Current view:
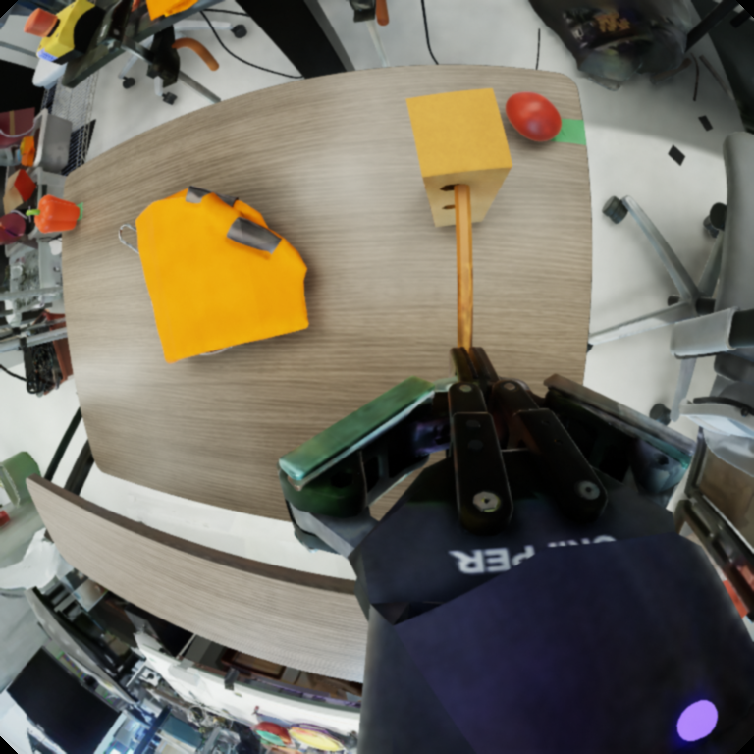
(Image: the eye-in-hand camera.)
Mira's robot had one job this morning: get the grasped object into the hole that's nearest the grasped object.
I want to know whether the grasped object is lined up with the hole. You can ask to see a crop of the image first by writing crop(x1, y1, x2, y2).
crop(420, 150, 520, 250)
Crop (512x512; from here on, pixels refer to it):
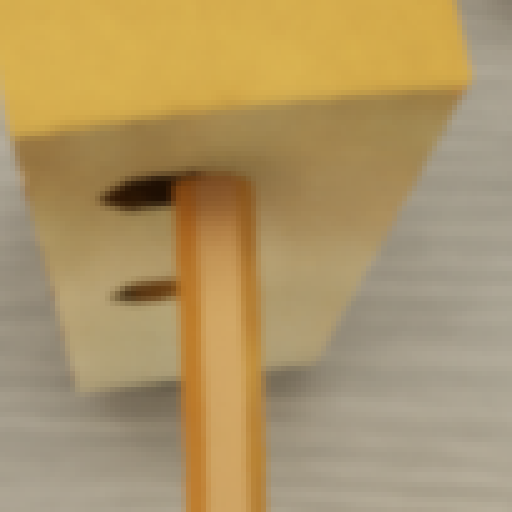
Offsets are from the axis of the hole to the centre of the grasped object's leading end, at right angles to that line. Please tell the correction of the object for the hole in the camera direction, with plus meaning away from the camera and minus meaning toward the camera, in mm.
+4.1 mm
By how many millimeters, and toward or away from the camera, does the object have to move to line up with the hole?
4.1 mm away from the camera.
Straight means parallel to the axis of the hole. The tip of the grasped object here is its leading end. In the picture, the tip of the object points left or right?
right
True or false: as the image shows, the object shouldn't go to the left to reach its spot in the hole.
False
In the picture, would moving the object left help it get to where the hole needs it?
Yes
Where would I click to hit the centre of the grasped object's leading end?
[212, 177]
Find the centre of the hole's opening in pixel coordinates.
[162, 191]
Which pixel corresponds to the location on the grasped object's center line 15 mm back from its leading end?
[220, 335]
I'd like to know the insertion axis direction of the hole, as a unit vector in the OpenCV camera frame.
[-0.16, -0.96, -0.23]
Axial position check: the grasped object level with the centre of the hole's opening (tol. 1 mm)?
yes
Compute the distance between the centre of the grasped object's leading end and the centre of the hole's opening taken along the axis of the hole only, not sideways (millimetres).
0.5
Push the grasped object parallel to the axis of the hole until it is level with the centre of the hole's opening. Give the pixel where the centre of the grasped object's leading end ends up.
[211, 172]
